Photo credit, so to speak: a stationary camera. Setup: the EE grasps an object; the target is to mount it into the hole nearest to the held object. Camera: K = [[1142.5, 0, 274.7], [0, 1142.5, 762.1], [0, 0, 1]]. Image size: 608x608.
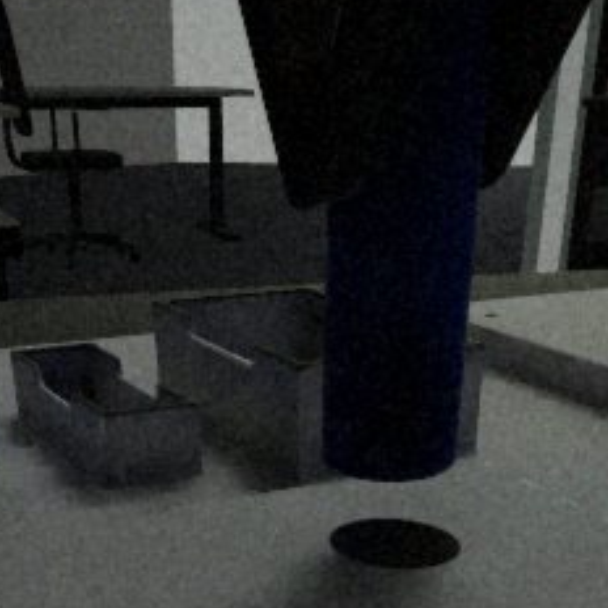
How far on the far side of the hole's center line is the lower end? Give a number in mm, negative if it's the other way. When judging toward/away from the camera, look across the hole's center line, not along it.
-1
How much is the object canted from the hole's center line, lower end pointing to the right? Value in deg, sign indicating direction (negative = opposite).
0
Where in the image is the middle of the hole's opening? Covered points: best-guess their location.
[396, 541]
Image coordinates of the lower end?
[387, 462]
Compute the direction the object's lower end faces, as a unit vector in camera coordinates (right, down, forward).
[0.00, 0.84, 0.54]
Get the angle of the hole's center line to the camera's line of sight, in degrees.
69°
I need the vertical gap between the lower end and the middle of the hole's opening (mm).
10 mm
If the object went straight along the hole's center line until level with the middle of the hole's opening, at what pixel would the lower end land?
[382, 543]
